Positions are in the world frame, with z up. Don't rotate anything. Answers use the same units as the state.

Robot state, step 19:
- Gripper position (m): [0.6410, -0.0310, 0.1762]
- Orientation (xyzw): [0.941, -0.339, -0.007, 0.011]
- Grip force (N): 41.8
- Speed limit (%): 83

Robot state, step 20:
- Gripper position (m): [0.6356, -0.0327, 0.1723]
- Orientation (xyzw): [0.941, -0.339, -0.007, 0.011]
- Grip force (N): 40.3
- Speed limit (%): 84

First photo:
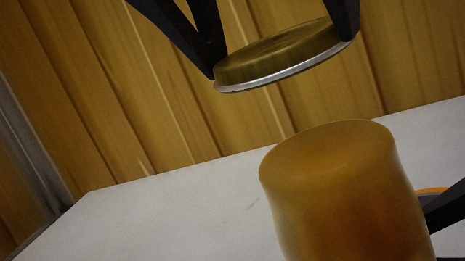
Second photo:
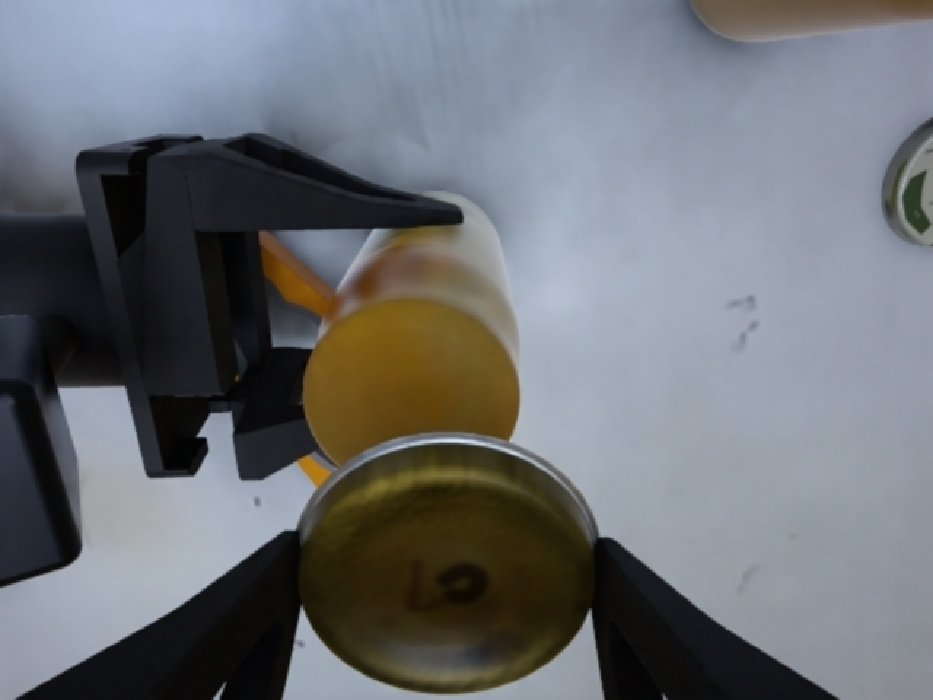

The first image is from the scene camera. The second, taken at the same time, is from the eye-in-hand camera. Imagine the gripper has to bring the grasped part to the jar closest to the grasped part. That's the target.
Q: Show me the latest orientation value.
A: [0.941, -0.339, -0.007, 0.011]
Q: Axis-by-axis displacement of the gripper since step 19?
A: [-0.0054, -0.0017, -0.0039]
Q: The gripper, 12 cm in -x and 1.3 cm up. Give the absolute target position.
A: [0.5156, -0.0327, 0.1853]
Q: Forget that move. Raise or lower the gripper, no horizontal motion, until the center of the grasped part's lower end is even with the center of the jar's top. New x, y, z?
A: [0.6356, -0.0327, 0.1415]
